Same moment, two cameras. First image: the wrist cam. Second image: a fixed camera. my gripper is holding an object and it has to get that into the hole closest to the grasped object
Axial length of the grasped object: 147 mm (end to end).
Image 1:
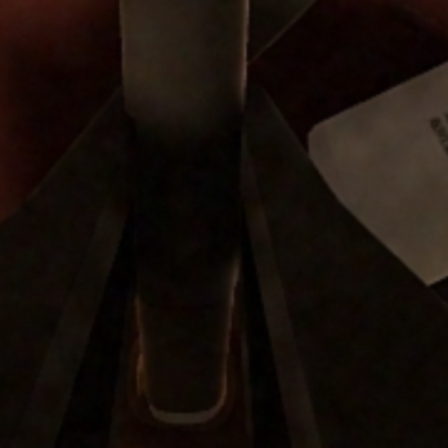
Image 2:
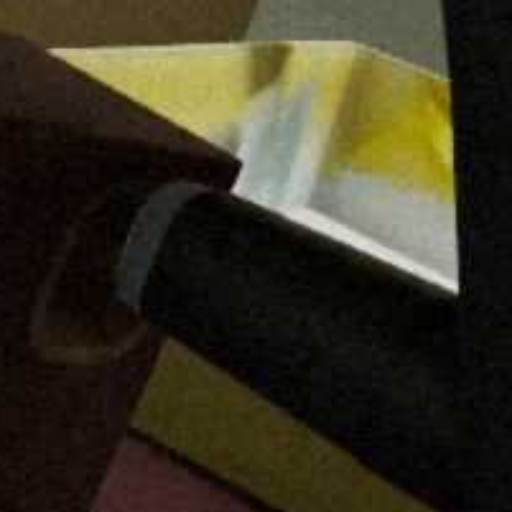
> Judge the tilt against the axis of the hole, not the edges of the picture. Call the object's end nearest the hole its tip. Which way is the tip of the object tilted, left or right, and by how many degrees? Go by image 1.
Right, 5 degrees

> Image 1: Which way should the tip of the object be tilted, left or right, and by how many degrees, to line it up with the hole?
Left, 5 degrees

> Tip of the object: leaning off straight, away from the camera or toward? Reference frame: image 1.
Away

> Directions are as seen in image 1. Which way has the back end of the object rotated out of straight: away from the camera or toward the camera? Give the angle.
Toward the camera, 2°

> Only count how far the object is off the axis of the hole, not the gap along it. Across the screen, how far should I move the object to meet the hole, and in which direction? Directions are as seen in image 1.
0.8 mm to the left

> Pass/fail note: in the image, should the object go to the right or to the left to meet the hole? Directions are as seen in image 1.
To the left

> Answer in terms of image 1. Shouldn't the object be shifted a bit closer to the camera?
No
